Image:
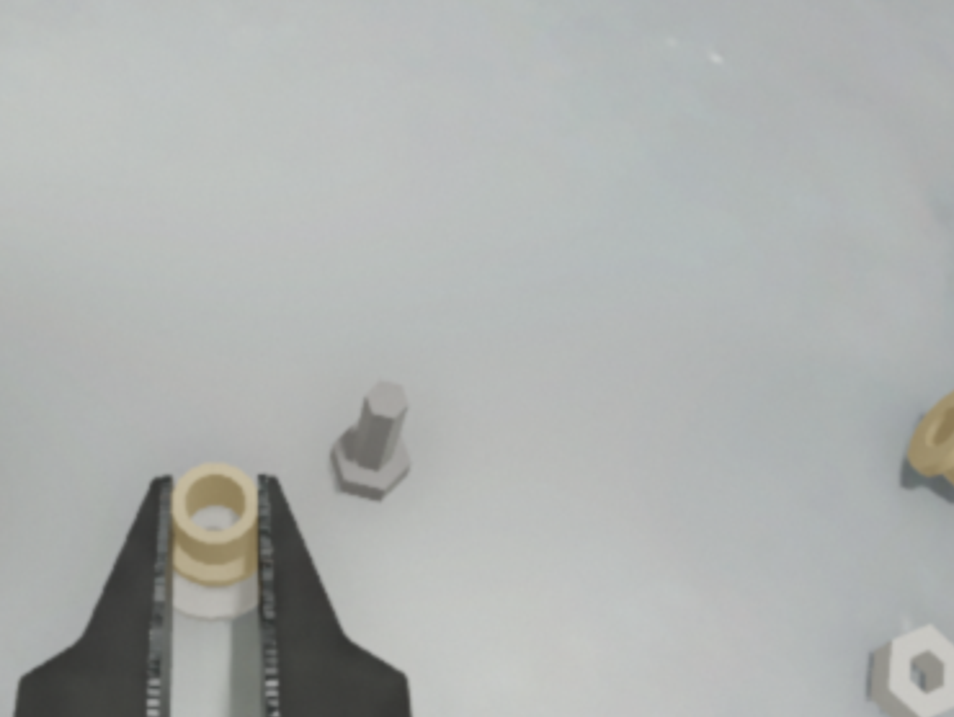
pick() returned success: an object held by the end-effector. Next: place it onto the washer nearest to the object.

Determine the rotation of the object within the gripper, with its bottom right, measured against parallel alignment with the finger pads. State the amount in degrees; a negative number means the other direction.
0

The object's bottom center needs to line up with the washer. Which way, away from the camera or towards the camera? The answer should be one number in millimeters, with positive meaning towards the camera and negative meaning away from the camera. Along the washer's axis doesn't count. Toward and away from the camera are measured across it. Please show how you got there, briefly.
Bottom at (215, 532), washer at (211, 553)
Gap along the axis ≈ 1.4 mm
Pushed straight on, it lands at (215, 536)
Its miss has a component of 17.5 px away from the camera
Scale that way ≈ 7.84 px/mm
Offset = 17.5 / 7.84 = 2.2 mm
So: 2.2
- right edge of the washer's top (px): (278, 553)
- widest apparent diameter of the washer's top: 133 px
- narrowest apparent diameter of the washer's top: 124 px
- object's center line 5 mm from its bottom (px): (215, 516)
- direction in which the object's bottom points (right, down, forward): [-0.03, 0.53, 0.85]
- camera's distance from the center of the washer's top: 14.7 cm
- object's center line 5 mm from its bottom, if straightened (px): (215, 517)
